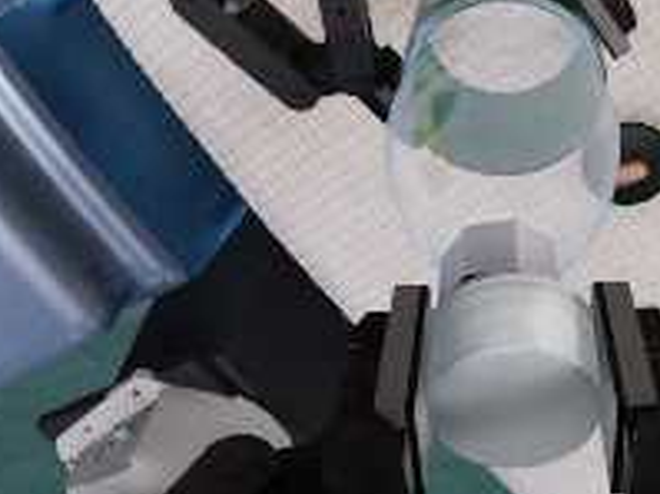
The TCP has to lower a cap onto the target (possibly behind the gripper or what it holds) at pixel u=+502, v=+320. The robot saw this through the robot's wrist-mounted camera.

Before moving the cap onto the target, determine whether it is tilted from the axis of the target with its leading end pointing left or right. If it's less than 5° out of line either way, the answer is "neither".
neither
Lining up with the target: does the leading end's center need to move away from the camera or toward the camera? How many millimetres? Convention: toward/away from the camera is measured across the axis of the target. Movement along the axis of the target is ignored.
away, 0.9 mm
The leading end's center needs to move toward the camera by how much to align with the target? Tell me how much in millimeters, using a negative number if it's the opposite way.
-0.9
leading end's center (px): [512, 337]
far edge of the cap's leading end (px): [513, 397]
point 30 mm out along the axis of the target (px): [503, 425]
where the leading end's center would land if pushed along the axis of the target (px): [511, 316]
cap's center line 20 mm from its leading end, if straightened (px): [513, 408]
